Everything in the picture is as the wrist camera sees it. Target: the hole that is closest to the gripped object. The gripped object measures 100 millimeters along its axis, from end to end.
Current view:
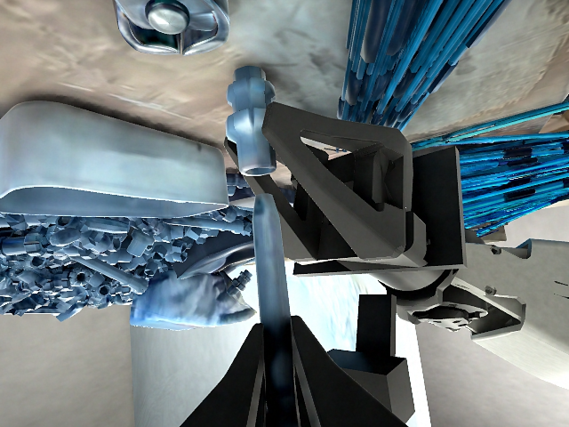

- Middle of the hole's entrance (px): (258, 171)
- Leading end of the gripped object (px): (263, 196)
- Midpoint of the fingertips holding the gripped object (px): (277, 334)
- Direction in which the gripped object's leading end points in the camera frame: [-0.11, -0.95, 0.28]
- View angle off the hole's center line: 75°
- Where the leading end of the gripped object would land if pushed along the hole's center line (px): (260, 166)
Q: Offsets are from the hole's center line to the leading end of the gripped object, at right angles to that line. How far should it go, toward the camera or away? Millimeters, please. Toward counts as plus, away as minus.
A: -6 mm
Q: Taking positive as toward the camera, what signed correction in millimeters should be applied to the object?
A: -6 mm
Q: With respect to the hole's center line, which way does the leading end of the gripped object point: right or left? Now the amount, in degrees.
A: Right, 1°
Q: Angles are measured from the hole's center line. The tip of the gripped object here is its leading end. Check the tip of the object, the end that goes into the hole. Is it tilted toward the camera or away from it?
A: Away from it
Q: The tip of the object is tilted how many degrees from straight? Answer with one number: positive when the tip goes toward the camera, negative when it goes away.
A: -9°
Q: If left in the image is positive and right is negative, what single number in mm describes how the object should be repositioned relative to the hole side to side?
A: +1 mm
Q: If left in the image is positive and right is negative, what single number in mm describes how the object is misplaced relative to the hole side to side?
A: -1 mm
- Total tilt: 9°
